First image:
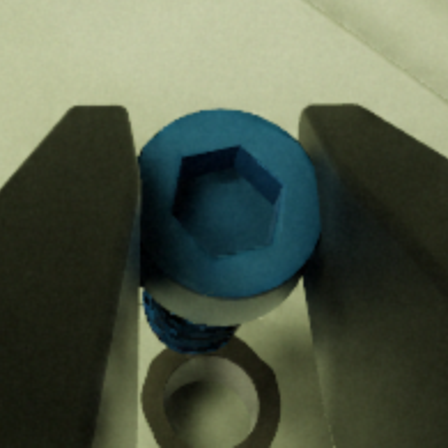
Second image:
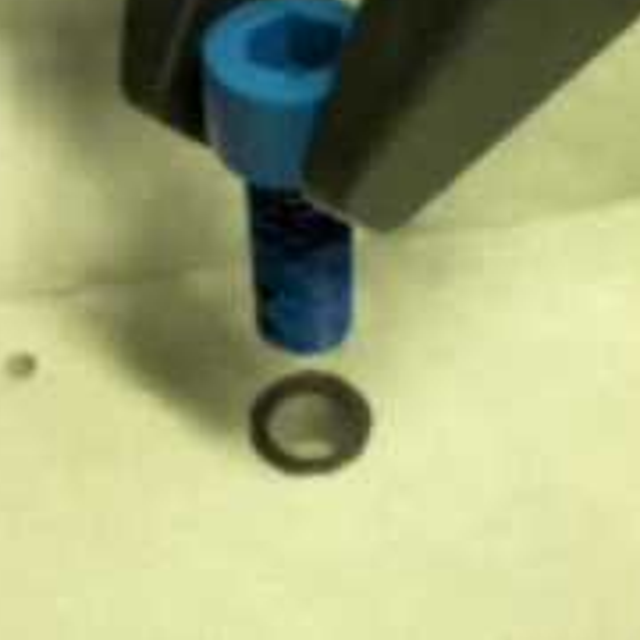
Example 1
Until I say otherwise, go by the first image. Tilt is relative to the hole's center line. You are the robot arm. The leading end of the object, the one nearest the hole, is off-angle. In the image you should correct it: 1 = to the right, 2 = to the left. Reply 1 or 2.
1

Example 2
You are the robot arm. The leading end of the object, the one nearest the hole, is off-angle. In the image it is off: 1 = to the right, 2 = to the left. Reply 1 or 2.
2

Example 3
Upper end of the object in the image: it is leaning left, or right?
right

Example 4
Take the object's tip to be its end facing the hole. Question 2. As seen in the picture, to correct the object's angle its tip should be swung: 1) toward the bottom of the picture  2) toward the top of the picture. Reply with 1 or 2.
1

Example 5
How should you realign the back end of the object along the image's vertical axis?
Tilt it up

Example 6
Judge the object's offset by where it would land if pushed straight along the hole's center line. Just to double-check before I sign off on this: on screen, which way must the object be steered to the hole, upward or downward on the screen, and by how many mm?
Downward, 3 mm

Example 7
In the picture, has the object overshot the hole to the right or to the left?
It has overshot to the left.
